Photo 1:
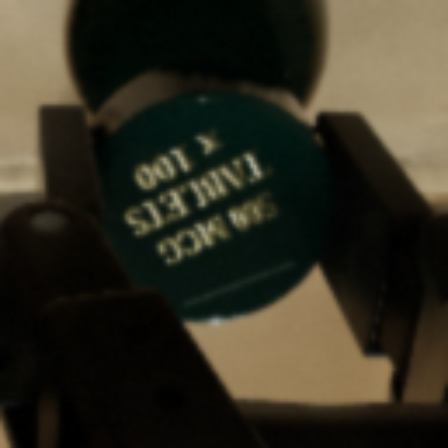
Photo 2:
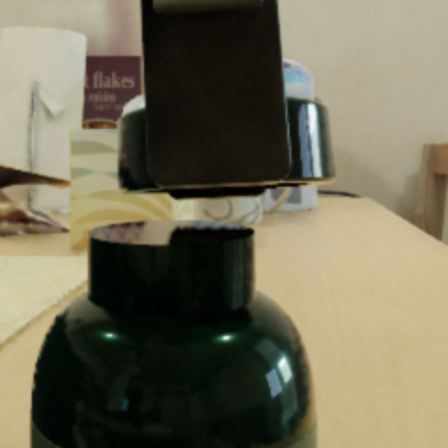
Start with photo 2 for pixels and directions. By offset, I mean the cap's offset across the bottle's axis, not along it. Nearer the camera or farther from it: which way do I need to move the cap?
Nearer the camera.
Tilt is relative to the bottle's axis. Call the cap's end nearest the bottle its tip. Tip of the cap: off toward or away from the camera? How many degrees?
Toward, 7°
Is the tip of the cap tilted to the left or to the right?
The tip is tilted to the right.
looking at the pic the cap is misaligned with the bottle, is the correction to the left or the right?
to the left
